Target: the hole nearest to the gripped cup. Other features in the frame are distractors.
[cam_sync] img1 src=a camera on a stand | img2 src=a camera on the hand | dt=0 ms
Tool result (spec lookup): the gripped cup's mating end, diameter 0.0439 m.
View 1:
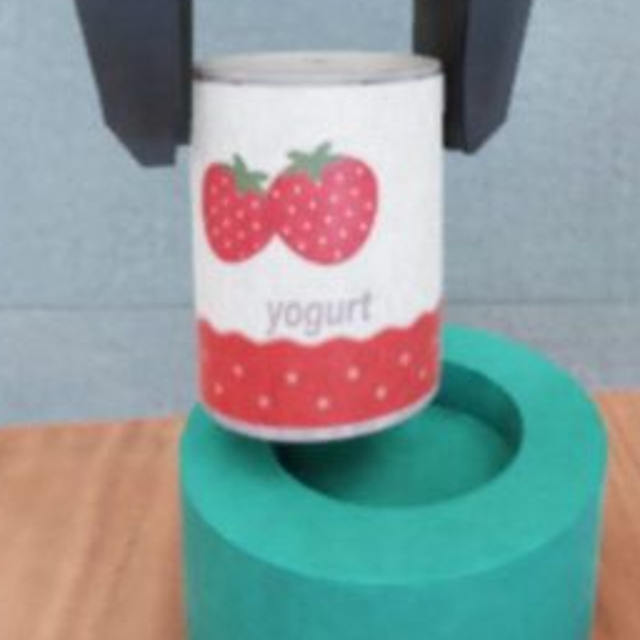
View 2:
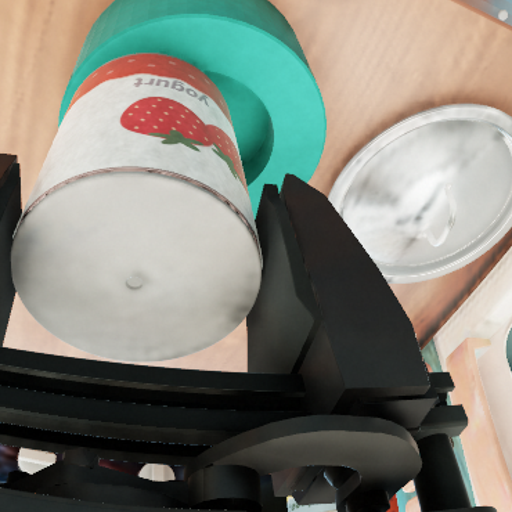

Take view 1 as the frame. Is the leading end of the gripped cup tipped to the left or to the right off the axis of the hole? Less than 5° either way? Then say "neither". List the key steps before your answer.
Leading end at (322, 384)
50 mm back along its center line: (318, 118)
If it were straight, that would be at (323, 126)
The difference has a component of 7.0 px to the left
At about 5.76 px/mm, that's 7.0 / 5.76 = 1.2 mm
Its rear end leans asin(1.2 / 50) = 1° that way, so its leading end points to the right
Answer: neither
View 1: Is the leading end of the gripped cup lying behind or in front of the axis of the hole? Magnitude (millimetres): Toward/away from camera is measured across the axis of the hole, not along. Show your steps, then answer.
View 1: leading end at (322, 384), hole at (398, 421)
View 2: leading end at (148, 129), hole at (192, 142)
Let g be the gap along the axis, d the offset away from view 1's camera, and s the offset to the right in view 1
s ≈ -14.0 mm
In view 1 it looks 6.5 mm out along the axis: 0.83 g + 0.56 d + 0.03 s = 6.5
In view 2 it looks -3.8 mm out along the axis: 0.58 g - 0.76 d + 0.3 s = -3.8
Solving: g = 5.7 mm, d = 3.9 mm
Answer: Behind, 3.9 mm
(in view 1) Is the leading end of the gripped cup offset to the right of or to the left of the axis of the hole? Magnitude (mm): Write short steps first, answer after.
Leading end at (322, 384), hole at (398, 421)
Gap along the axis ≈ 5.7 mm
Pushed straight in, it lands at (322, 412)
Its miss has a component of 76.0 px to the left
Scale that way ≈ 5.42 px/mm
Offset = 76.0 / 5.42 = 14.0 mm
Answer: Left, 14.0 mm
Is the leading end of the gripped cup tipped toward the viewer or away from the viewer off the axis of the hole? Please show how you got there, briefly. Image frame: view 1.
If it were straight, the gripped cup would be seen about 58° from end-on
It's seen about 66° from end-on
Its rear end leans 66 - 58 = 8° away from the viewer, so its leading end points toward the viewer
Answer: Toward
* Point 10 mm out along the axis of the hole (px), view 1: (399, 373)
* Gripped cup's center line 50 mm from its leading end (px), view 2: (137, 247)
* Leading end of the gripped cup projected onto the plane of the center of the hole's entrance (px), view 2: (150, 117)
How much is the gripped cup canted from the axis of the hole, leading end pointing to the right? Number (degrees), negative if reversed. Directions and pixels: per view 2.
-1
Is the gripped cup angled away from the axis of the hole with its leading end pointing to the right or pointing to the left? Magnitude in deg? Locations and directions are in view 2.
Left, 1°
